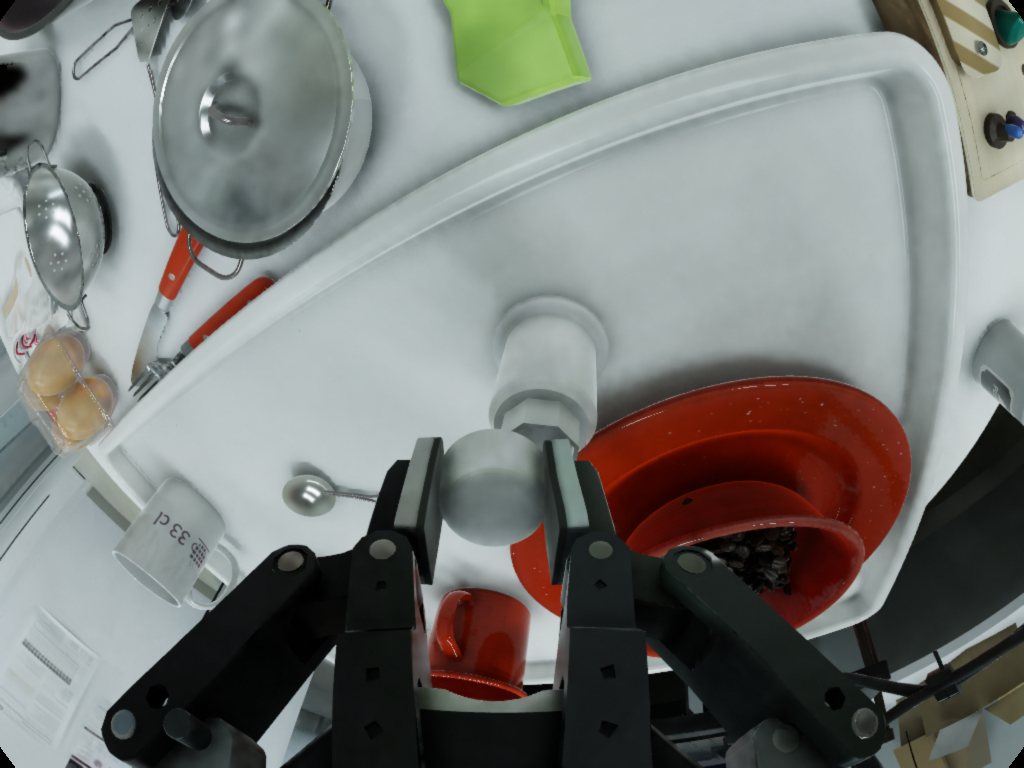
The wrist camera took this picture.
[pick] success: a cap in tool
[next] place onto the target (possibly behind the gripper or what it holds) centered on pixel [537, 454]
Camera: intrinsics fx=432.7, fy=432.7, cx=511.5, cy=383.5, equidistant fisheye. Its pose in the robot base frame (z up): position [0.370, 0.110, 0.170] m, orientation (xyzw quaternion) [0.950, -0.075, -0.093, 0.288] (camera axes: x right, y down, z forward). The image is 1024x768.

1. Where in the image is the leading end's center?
[494, 476]
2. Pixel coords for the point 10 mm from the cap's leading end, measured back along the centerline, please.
[493, 496]
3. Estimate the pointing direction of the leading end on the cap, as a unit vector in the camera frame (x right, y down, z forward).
[-0.03, -0.36, 0.93]
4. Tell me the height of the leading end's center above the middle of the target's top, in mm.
11.1
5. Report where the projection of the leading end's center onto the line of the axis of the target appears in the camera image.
[534, 480]
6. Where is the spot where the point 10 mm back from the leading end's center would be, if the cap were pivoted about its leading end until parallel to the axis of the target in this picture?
[488, 502]
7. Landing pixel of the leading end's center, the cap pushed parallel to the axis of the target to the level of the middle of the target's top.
[499, 451]
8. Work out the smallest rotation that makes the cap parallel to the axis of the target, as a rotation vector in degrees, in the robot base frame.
[11, -12, 0]
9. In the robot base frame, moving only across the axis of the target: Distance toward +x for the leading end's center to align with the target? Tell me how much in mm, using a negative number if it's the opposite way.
11.7
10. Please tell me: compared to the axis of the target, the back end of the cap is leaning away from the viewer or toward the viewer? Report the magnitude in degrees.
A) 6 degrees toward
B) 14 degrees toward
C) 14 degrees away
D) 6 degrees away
B
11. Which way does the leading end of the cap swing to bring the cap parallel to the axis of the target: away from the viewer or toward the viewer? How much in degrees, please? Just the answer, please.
14 degrees toward
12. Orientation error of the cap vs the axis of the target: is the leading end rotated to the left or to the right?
Left
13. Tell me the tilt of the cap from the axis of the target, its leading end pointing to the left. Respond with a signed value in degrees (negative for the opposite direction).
8
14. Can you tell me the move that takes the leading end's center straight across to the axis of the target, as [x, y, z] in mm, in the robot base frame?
[11.7, -2.4, 0.0]
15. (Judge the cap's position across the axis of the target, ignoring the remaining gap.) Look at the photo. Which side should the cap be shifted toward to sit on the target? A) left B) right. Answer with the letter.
B
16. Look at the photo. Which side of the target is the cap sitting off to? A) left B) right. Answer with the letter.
A
